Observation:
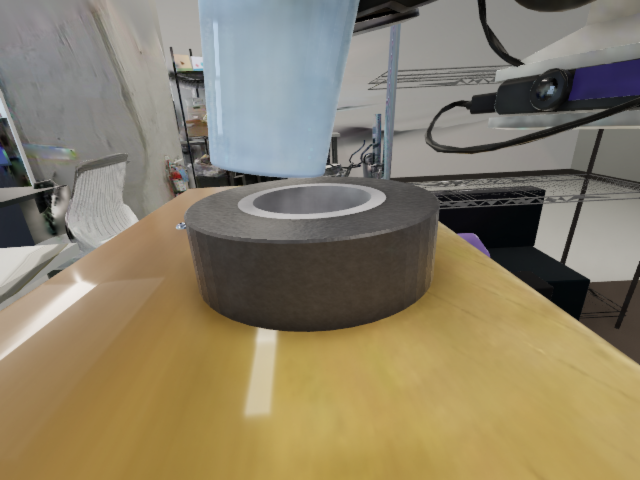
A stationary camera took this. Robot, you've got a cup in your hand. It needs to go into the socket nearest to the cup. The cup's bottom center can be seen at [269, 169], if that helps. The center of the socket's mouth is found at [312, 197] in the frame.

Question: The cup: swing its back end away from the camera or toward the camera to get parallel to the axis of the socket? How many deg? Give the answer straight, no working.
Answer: 2° toward
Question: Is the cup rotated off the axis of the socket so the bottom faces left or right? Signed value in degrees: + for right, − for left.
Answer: -9
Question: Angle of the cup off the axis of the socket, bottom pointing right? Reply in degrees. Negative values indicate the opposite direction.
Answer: -9
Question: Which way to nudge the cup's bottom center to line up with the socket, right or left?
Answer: right
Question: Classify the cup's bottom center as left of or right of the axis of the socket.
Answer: left
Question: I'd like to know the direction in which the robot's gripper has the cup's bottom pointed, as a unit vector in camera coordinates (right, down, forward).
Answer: [-0.11, 0.94, 0.31]
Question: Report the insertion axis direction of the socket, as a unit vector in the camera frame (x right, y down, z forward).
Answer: [0.05, 0.93, 0.36]
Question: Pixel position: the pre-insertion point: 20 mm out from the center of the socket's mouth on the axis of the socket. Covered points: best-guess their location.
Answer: [308, 139]
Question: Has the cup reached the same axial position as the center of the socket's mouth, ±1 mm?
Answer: no
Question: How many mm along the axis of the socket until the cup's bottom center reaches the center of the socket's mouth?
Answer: 11 mm
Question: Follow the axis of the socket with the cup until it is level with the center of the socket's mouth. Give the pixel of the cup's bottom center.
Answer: [272, 200]
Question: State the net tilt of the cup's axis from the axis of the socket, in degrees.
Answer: 9
